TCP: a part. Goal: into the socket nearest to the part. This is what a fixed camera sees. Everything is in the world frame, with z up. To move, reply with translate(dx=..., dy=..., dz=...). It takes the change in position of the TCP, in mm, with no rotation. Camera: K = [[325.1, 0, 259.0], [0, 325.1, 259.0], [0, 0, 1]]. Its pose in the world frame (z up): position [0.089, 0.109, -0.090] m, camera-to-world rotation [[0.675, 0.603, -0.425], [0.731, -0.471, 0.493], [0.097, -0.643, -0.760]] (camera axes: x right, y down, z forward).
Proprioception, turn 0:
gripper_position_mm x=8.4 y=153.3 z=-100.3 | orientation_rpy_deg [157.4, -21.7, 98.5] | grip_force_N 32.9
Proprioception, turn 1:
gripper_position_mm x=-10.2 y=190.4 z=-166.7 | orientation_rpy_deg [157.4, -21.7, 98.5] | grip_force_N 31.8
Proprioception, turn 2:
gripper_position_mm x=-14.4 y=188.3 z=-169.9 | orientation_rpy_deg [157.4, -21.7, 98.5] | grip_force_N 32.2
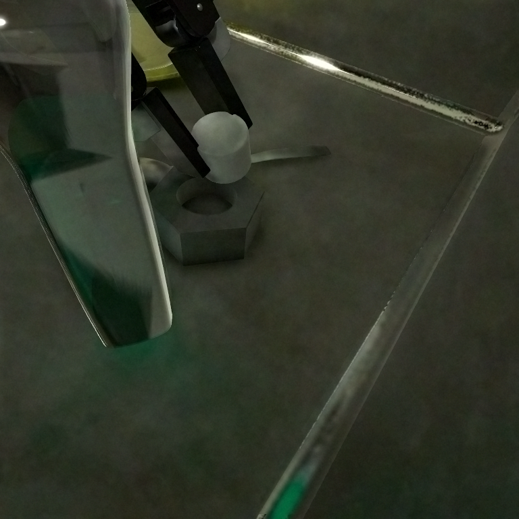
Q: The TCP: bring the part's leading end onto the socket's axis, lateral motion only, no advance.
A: translate(dx=7.0, dy=-15.6, dz=0.0)

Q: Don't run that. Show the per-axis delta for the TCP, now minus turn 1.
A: x=-4.2 y=-2.1 z=-3.2
